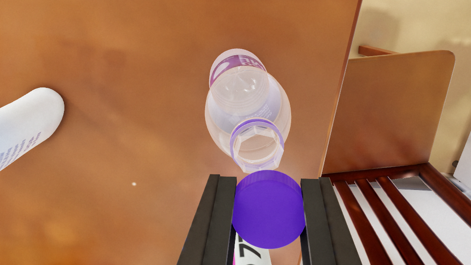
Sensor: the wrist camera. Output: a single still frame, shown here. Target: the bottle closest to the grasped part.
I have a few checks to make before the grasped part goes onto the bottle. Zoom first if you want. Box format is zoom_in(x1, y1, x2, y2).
zoom_in(170, 75, 360, 265)
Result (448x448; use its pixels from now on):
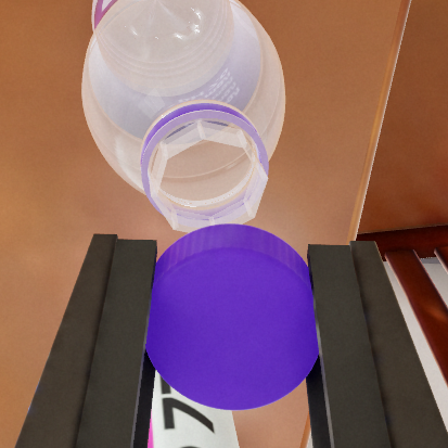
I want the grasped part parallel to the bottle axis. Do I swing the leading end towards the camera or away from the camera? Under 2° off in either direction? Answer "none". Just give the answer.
Towards
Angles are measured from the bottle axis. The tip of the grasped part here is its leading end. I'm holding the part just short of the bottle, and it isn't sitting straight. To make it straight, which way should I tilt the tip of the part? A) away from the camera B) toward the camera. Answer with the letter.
B
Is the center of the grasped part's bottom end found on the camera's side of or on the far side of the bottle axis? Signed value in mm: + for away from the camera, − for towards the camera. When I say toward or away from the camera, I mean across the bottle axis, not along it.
8
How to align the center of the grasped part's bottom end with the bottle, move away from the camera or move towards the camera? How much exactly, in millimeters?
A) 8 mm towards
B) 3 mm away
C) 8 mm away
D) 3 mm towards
A
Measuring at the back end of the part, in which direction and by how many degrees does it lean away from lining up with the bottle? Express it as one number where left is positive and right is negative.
+6°
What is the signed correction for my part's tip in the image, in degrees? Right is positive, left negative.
-6°
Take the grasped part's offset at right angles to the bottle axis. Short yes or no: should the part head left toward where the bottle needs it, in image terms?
No
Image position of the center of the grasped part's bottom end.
(230, 303)
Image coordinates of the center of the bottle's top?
(209, 187)
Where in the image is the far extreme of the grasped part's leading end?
(249, 377)
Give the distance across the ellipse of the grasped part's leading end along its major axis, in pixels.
172 px
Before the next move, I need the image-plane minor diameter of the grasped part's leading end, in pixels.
155 px
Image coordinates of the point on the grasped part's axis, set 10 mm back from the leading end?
(231, 329)
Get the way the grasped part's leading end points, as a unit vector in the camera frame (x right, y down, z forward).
[0.10, -0.24, 0.96]
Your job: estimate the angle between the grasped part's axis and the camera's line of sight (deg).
27°
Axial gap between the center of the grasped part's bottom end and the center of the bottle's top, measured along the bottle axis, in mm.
34 mm
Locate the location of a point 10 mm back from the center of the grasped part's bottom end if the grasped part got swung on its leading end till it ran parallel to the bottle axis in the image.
(239, 336)
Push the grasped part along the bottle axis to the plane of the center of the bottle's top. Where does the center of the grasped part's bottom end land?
(208, 217)
